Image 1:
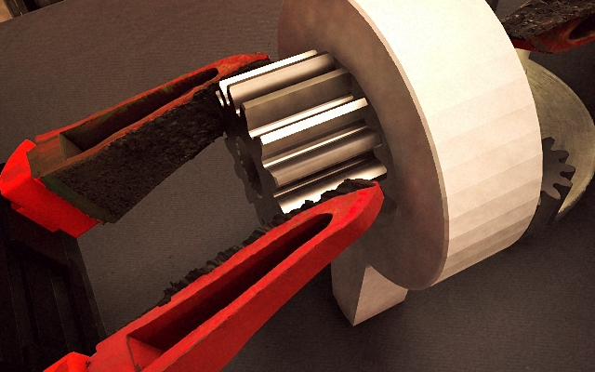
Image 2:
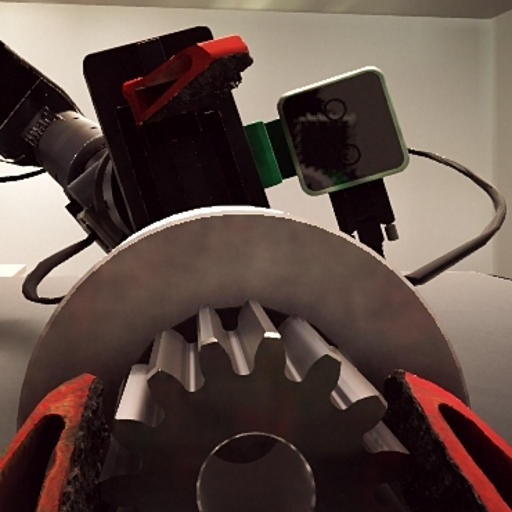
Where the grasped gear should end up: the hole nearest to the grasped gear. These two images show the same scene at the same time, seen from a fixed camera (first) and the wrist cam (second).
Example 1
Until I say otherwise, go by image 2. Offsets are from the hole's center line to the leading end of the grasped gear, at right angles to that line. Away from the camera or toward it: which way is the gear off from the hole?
toward
